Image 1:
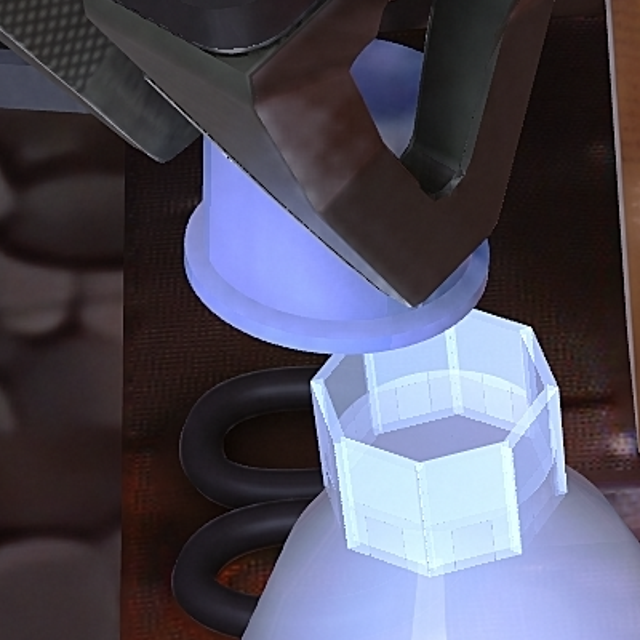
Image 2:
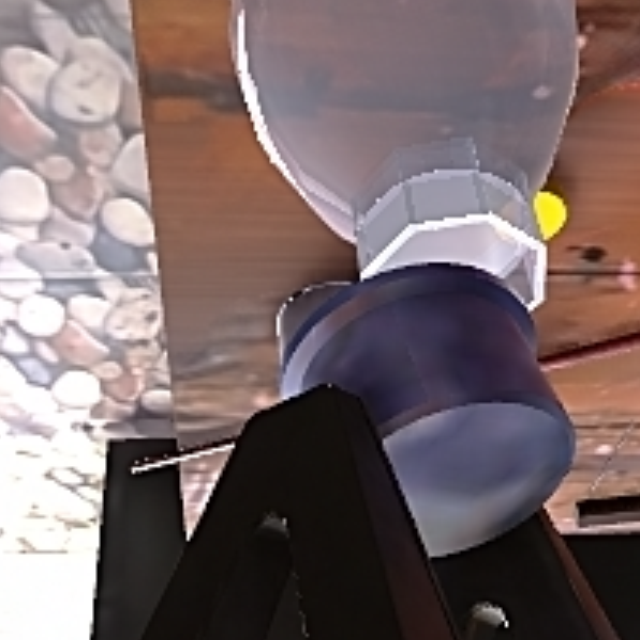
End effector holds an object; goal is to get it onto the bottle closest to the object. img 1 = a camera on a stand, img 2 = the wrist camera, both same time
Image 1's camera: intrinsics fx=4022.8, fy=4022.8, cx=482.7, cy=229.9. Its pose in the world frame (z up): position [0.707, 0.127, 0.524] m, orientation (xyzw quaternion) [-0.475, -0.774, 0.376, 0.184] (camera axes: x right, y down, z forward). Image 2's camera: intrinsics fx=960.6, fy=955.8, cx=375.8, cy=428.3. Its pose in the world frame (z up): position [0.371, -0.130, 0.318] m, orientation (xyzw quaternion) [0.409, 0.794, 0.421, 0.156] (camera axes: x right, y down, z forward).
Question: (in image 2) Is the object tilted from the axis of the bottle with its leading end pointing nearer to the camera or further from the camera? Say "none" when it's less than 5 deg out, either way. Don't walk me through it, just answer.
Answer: none
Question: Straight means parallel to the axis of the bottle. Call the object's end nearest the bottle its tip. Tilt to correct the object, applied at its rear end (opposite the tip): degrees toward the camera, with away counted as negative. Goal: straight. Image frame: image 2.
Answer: -2°
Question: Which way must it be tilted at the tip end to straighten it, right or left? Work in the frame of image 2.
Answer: right
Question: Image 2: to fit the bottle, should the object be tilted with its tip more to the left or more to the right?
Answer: right
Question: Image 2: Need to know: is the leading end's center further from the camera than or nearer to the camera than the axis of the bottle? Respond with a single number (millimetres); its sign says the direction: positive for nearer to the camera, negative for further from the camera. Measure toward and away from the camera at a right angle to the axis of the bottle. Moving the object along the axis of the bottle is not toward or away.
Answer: 5.2
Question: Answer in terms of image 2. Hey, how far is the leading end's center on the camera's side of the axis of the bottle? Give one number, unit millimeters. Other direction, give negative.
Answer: 5.2
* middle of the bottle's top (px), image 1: (434, 385)
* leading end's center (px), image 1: (336, 260)
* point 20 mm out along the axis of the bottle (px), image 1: (419, 248)
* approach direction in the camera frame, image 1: [0.07, 0.76, 0.65]
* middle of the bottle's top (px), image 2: (454, 287)
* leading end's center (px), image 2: (407, 365)
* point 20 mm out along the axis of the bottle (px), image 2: (477, 397)
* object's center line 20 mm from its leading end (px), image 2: (454, 487)
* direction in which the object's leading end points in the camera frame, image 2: [-0.25, -0.74, 0.62]
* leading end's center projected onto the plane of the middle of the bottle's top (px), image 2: (393, 272)
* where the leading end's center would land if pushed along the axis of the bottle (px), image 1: (351, 375)
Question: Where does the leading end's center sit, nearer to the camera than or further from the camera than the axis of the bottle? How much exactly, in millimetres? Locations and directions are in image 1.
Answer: further, 3.2 mm
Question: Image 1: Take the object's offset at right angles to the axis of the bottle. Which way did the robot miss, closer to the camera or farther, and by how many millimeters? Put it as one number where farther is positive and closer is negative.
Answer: +3.2 mm
